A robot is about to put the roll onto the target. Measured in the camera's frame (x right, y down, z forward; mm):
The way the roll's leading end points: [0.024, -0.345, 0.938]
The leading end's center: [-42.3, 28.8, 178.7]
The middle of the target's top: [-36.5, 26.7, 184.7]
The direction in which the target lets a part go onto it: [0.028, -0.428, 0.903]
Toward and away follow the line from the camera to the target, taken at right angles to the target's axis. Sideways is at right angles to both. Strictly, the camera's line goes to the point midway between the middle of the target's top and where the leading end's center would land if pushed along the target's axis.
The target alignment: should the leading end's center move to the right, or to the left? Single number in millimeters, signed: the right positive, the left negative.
5.5
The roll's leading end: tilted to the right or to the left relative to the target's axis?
Right
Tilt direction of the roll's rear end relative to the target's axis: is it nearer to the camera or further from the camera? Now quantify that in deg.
Nearer, 5 degrees
